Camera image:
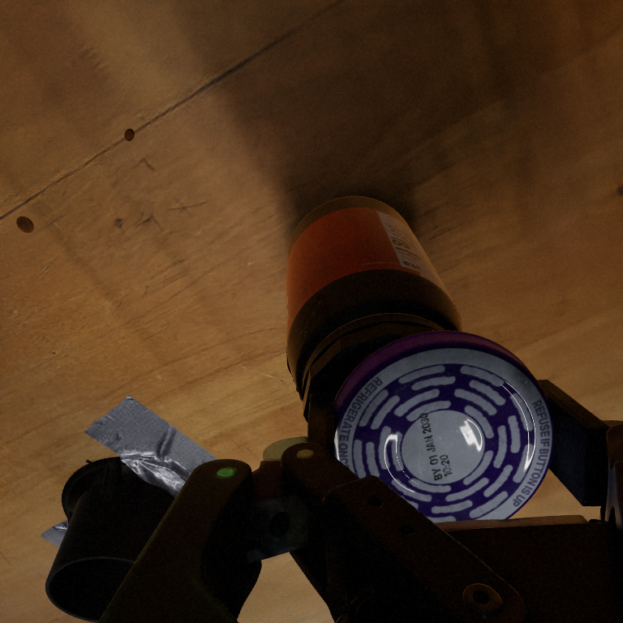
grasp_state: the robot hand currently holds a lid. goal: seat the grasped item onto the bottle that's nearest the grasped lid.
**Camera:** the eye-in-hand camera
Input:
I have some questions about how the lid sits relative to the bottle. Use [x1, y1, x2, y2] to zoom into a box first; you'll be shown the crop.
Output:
[243, 230, 623, 610]
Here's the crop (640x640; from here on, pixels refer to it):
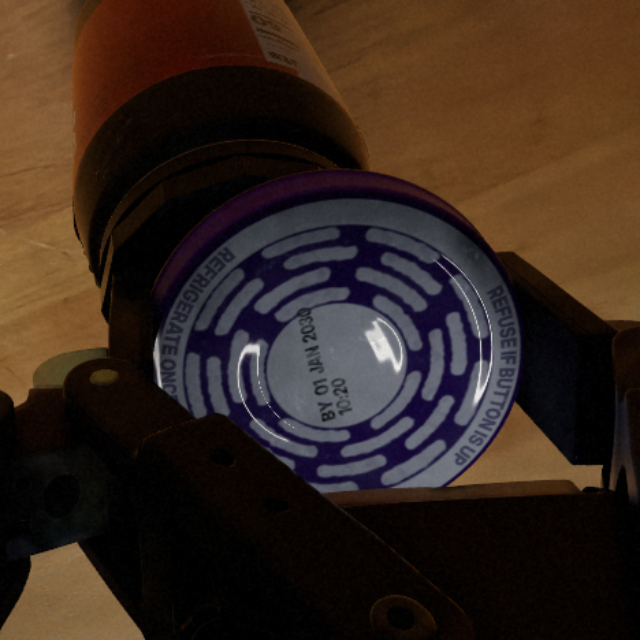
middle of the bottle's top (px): (248,298)
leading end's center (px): (324,342)
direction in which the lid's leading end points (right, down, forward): [-0.01, -0.27, 0.96]
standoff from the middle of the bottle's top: 18.6 mm
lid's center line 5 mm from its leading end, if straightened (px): (331,362)
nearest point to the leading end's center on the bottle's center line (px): (266,365)
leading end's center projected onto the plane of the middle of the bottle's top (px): (300,276)
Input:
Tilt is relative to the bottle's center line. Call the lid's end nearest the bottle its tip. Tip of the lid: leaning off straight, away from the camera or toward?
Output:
Away
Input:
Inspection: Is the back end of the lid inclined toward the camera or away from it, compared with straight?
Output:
The back end is inclined 14° toward the camera.
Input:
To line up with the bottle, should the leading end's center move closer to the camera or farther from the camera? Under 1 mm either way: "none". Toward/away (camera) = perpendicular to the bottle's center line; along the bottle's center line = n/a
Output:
farther
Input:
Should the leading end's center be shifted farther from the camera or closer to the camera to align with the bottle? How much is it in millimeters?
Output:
1.8 mm farther
